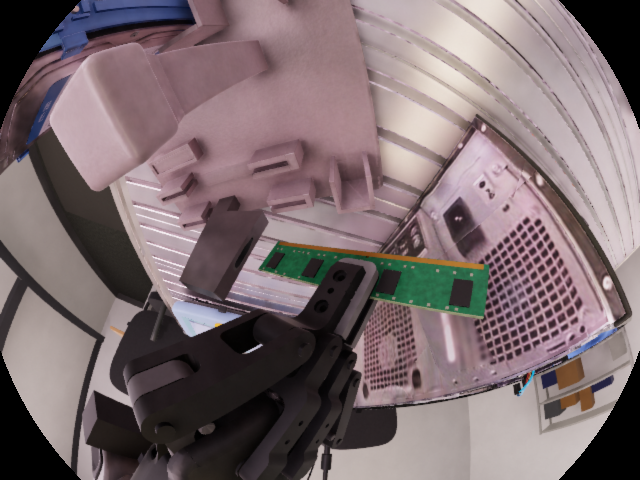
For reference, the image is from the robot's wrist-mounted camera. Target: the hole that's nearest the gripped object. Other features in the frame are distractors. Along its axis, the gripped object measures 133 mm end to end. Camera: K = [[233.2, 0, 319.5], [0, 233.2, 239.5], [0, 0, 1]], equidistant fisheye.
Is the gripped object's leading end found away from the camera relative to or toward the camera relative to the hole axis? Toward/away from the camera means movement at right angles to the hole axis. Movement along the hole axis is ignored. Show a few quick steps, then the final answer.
Leading end at (268, 255), hole at (244, 252)
Gap along the axis ≈ 20.9 mm
Pushed straight in, it lands at (246, 252)
Its miss has a component of 2.0 px away from the camera
Scale that way ≈ 0.87 px/mm
Offset = 2.0 / 0.87 = 2.3 mm
=> Away
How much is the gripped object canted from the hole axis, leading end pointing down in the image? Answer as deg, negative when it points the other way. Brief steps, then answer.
Leading end at (268, 255)
50 mm back along its center line: (326, 266)
If it were straight, that would be at (336, 263)
The difference has a component of 3.8 px down in the image
At about 1.72 px/mm, that's 3.8 / 1.72 = 2.2 mm
Its rear end leans asin(2.2 / 50) = 3° that way, so its leading end points up in the image
=> -3
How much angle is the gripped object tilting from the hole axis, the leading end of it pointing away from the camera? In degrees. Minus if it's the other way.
15
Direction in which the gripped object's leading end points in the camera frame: [-0.79, -0.08, 0.61]
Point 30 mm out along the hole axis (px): (277, 256)
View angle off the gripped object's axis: 40°
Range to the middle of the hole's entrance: 17.5 cm
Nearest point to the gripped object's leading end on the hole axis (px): (266, 255)
